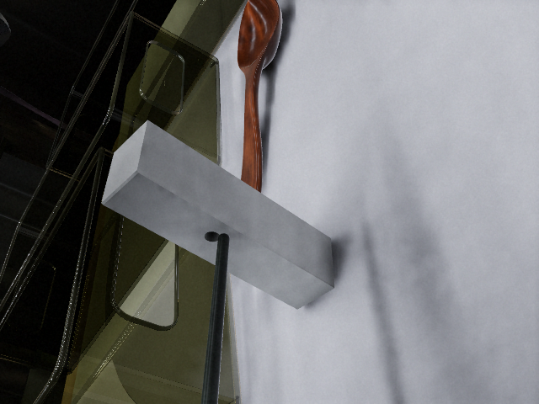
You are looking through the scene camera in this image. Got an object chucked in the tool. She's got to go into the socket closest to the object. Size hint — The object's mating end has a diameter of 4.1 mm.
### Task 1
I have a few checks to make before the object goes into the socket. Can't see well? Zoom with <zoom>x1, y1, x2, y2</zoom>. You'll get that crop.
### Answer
<zoom>140, 170, 250, 280</zoom>
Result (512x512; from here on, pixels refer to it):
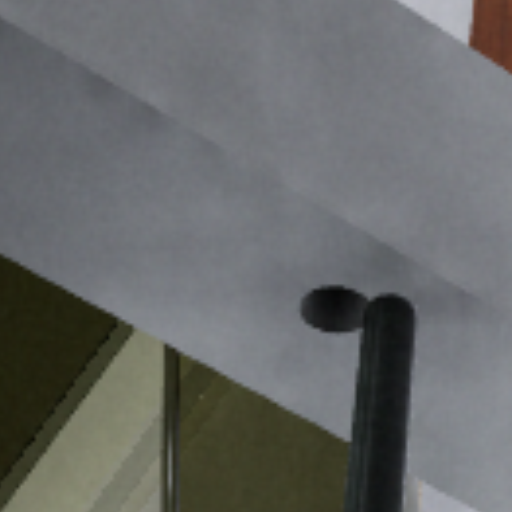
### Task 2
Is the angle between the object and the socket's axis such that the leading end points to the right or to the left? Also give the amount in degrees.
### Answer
1° right
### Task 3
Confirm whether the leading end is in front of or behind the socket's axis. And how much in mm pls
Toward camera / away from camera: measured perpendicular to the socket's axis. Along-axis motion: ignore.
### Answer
2.9 mm in front
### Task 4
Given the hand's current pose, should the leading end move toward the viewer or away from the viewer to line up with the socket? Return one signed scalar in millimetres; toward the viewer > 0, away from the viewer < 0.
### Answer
-2.9
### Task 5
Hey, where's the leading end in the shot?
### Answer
[391, 303]
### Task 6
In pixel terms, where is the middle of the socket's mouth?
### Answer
[336, 310]
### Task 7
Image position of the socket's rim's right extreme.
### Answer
[373, 312]
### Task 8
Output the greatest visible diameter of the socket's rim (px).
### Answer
74
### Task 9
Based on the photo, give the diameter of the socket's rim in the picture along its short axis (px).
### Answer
47
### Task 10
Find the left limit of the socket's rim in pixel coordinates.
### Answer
[298, 307]
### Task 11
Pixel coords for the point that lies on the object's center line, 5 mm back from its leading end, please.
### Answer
[386, 358]
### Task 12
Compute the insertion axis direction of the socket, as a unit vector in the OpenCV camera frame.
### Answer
[0.00, -0.73, 0.68]
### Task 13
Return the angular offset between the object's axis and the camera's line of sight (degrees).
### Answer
50
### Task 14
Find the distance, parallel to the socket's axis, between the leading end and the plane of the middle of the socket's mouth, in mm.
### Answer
1.5 mm
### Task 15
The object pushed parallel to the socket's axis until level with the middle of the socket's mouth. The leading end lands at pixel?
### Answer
[392, 288]
